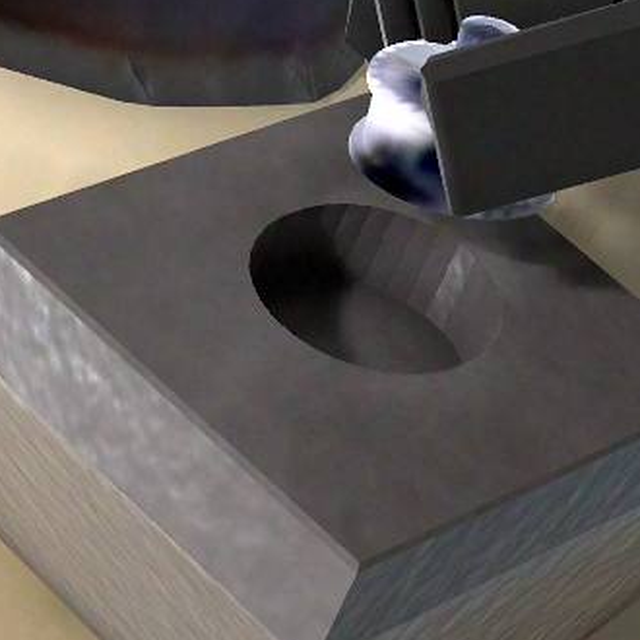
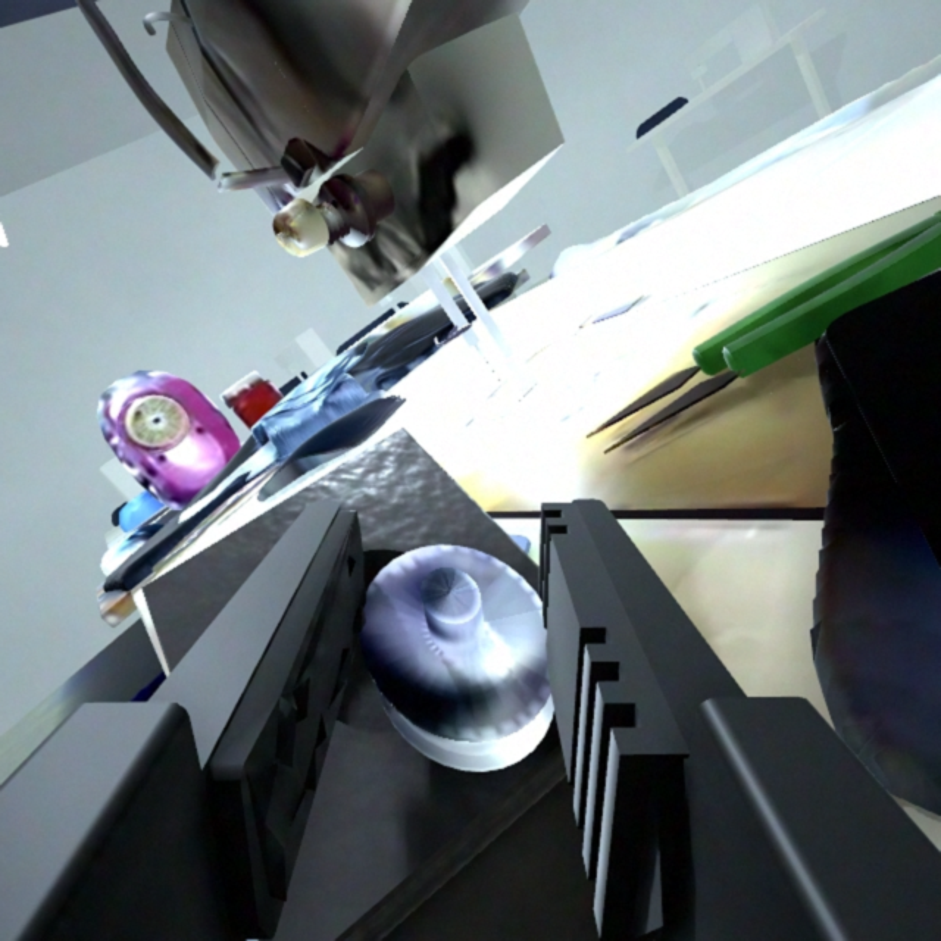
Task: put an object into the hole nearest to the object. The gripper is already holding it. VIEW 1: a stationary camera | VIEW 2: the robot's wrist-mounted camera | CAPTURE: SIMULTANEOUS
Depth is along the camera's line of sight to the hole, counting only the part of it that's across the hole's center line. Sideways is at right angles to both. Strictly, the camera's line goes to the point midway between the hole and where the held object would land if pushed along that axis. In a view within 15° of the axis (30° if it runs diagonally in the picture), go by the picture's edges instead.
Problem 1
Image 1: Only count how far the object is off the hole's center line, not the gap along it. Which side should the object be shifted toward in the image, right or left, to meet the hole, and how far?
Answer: Left, 1.8 mm
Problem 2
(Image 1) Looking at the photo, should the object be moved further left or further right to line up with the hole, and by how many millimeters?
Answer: Further left, 1.8 mm
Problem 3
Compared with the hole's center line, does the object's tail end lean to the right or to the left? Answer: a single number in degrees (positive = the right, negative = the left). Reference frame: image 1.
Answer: -6
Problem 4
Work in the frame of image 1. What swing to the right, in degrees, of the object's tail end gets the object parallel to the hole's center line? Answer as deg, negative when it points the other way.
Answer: 6
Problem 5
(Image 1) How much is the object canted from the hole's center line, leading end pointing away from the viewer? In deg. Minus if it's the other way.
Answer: -7
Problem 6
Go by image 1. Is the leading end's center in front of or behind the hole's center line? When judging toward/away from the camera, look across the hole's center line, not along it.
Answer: Behind
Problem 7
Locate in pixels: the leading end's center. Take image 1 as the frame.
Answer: (452, 166)
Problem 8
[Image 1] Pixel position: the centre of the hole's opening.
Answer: (377, 286)
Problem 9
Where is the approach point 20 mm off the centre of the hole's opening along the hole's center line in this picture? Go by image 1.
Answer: (450, 129)
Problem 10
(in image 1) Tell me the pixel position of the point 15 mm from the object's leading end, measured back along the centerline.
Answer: (497, 36)
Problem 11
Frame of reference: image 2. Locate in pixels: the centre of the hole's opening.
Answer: (377, 630)
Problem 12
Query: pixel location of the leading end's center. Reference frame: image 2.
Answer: (462, 668)
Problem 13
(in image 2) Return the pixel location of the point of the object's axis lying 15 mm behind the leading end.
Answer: (458, 609)
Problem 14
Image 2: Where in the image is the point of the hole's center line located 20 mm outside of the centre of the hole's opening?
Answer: (328, 558)
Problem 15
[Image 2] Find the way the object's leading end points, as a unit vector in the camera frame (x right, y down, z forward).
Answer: [0.02, 0.67, 0.74]
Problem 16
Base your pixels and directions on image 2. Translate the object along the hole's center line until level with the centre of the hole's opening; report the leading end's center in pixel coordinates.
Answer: (471, 686)
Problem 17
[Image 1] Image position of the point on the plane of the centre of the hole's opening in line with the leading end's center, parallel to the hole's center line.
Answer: (430, 214)
